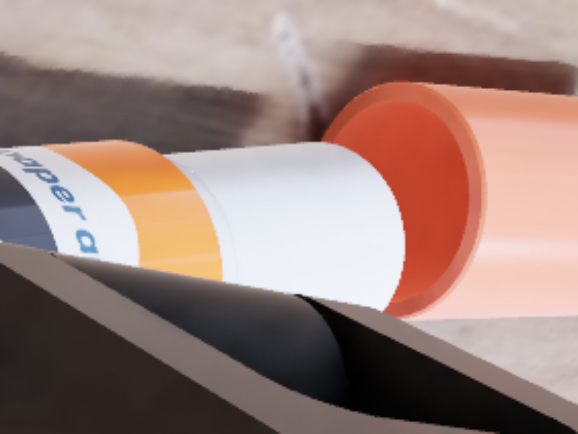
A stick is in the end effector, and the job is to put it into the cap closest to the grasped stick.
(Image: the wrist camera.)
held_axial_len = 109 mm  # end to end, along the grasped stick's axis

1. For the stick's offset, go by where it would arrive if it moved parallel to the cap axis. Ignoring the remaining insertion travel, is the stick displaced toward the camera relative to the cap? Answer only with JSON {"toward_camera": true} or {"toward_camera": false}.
{"toward_camera": false}
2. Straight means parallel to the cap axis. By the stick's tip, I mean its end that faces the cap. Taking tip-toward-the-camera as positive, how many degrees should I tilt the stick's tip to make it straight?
11 degrees
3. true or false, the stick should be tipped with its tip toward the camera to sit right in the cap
true
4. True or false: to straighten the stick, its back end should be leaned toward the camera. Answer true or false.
false
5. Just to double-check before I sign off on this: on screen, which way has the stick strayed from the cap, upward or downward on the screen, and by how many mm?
Downward, 4.4 mm
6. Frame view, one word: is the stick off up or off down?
down
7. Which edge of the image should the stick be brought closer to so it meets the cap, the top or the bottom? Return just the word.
top
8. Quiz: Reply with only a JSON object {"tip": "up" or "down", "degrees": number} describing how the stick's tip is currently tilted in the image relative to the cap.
{"tip": "up", "degrees": 5}
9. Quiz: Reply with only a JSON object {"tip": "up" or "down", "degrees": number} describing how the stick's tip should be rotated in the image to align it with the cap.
{"tip": "down", "degrees": 5}
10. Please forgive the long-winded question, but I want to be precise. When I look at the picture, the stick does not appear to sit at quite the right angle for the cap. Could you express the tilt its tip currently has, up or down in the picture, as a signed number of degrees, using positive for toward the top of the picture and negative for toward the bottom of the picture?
+5°
